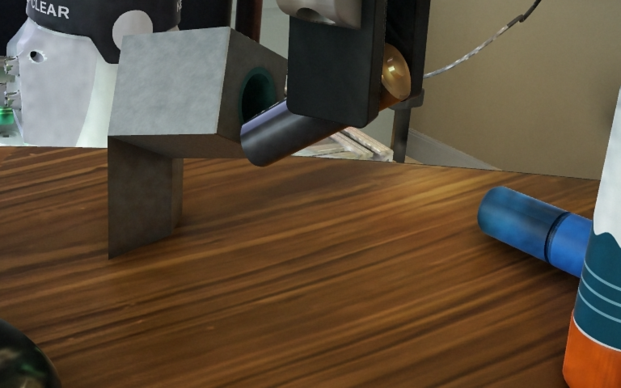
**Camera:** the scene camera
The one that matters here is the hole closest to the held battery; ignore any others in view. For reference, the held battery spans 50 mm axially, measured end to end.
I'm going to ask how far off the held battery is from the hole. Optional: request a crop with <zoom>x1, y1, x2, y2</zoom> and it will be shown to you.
<zoom>150, 0, 490, 340</zoom>
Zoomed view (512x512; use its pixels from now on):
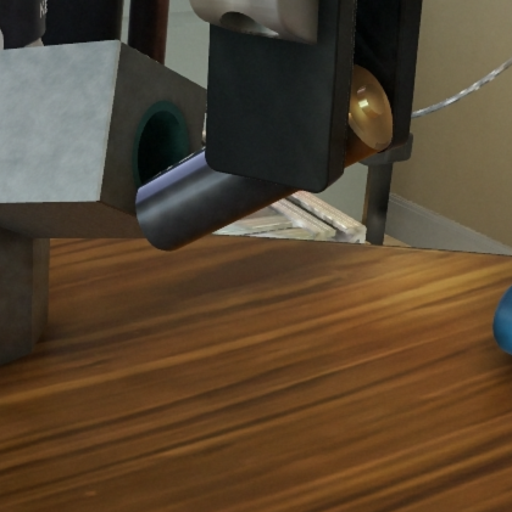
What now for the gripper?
Swing the held battery's back end 22 degrees down in the image and 6 degrees away from the camera, pivoting on its leading end. Shift the held battery 1.1 cm up in the image and 0.8 cm away from the camera. Then guide it straight in.
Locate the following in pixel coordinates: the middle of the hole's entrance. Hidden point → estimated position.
[160, 153]
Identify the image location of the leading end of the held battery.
[159, 216]
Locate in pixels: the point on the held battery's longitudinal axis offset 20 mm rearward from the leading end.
[240, 171]
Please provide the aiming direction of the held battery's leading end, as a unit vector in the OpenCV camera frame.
[-0.71, 0.35, 0.61]
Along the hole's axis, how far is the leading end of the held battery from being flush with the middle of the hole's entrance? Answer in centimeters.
0.5 cm
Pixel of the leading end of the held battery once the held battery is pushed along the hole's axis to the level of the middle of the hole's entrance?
[135, 216]
